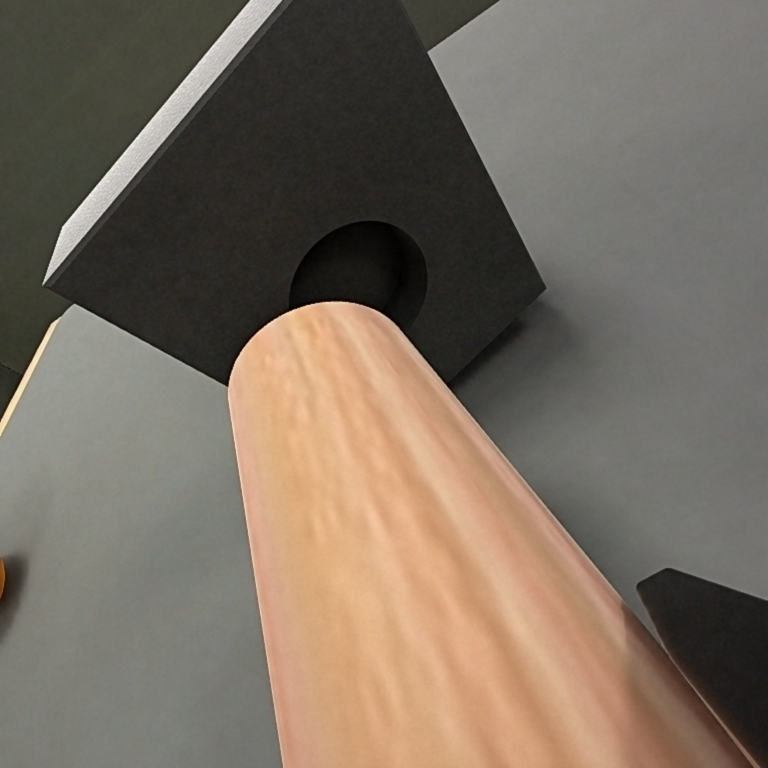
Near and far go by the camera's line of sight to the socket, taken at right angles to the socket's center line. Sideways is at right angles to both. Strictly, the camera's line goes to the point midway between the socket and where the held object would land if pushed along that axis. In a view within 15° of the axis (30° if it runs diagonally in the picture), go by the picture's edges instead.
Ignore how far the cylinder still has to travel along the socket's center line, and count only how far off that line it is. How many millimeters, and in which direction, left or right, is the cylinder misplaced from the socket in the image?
22 mm, left
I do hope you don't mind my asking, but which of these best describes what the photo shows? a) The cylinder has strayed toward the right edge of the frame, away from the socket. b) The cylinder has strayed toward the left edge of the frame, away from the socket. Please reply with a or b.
b
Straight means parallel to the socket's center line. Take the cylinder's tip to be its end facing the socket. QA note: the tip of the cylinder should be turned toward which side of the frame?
Left
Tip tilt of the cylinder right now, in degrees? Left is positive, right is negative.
-3°
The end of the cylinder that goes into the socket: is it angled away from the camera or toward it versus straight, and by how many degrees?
Away from the camera, 3°
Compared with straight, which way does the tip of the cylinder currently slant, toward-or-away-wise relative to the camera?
Away from the camera
